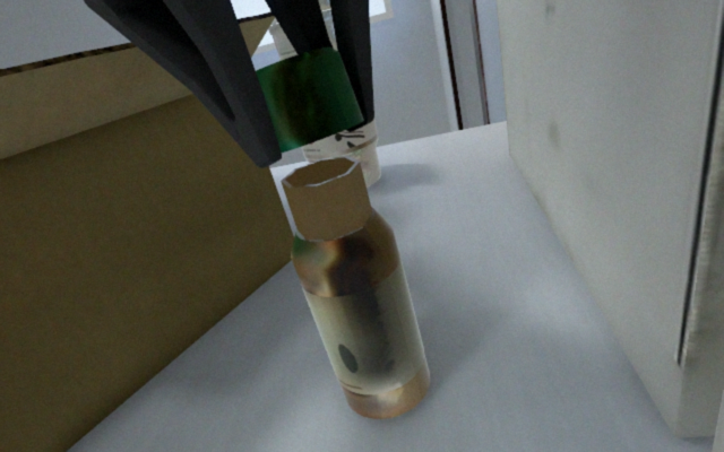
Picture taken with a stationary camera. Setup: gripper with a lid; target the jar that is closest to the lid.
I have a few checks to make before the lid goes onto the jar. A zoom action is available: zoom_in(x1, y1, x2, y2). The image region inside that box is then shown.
zoom_in(220, 0, 430, 210)
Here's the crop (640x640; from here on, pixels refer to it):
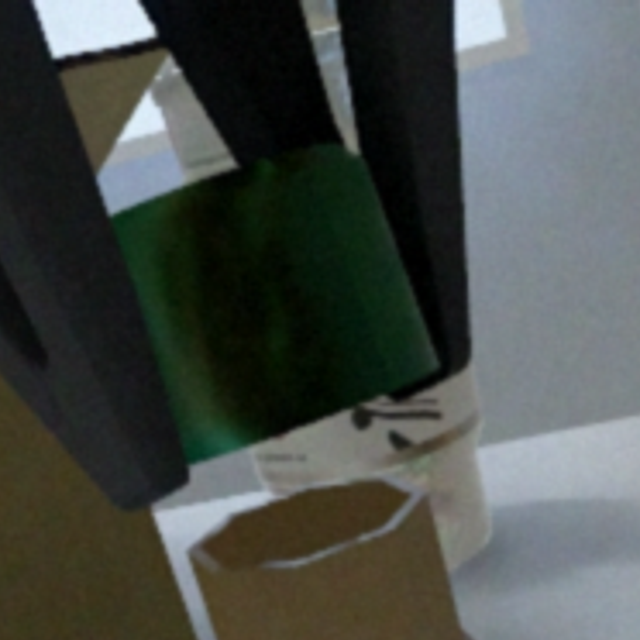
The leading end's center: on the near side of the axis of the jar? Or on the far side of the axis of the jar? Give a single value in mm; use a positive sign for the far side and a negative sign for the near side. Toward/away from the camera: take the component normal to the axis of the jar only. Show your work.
Leading end at (291, 419), jar at (304, 520)
Gap along the axis ≈ 11.5 mm
Pushed straight on, it lands at (322, 523)
Its miss has a component of 8.7 px to the near side
Scale that way ≈ 2.74 px/mm
Offset = 8.7 / 2.74 = 3.2 mm
Answer: -3.2
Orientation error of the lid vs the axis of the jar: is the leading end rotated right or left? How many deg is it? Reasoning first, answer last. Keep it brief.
Leading end at (291, 419)
20 mm back along its center line: (217, 224)
If it were straight, that would be at (232, 219)
The difference has a component of 15.4 px left
At about 10.32 px/mm, that's 15.4 / 10.32 = 1.5 mm
Its rear end leans asin(1.5 / 20) = 4° that way, so its leading end points right
Answer: 4° right
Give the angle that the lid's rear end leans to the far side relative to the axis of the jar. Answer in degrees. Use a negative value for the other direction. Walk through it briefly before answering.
If it were straight, the lid would be seen about 77° from end-on
It's seen about 86° from end-on
Its rear end leans 86 - 77 = 9° to the far side, so its leading end points to the near side
Answer: 9
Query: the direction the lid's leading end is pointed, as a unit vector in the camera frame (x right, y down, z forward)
[0.33, 0.90, 0.28]
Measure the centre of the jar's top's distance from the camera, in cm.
14.5 cm
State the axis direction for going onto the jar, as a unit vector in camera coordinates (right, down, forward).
[0.24, 0.87, 0.42]
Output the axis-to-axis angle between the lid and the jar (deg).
10
